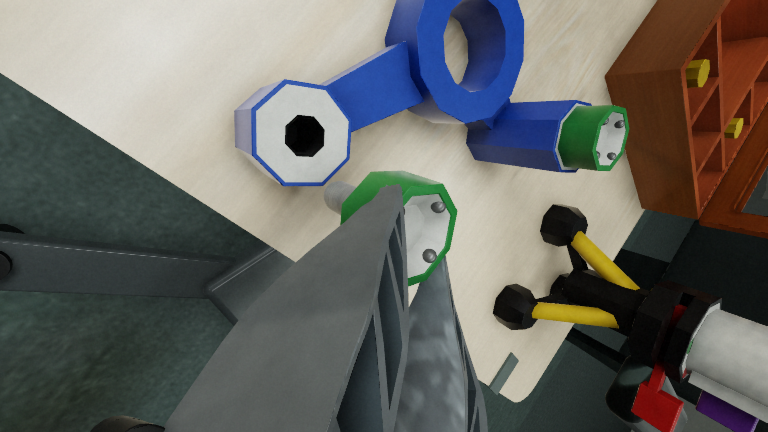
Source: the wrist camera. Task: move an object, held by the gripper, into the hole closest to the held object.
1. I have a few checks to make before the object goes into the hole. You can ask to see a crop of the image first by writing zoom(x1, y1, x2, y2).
zoom(230, 70, 430, 270)
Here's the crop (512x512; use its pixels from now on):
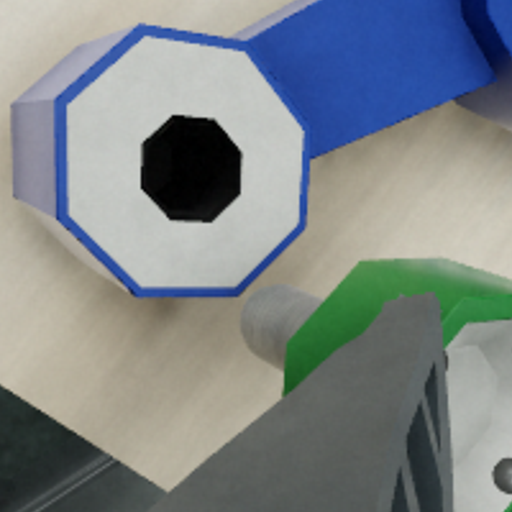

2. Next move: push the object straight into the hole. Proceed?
Not yet. Tilt the object's tail end 2° toward the top of the picture and 9° toward the viewer, pivoting on its leading end. Move the object 16.3 mm toward the top of the picture and 15.2 mm toward the viewer. Then push it straight in.

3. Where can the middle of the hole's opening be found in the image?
[192, 170]

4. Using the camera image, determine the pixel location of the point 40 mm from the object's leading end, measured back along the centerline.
[453, 414]

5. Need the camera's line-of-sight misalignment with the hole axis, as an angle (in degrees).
18°

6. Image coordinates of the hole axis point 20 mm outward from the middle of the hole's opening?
[246, 178]

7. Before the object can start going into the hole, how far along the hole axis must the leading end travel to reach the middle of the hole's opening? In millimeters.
5.8 mm
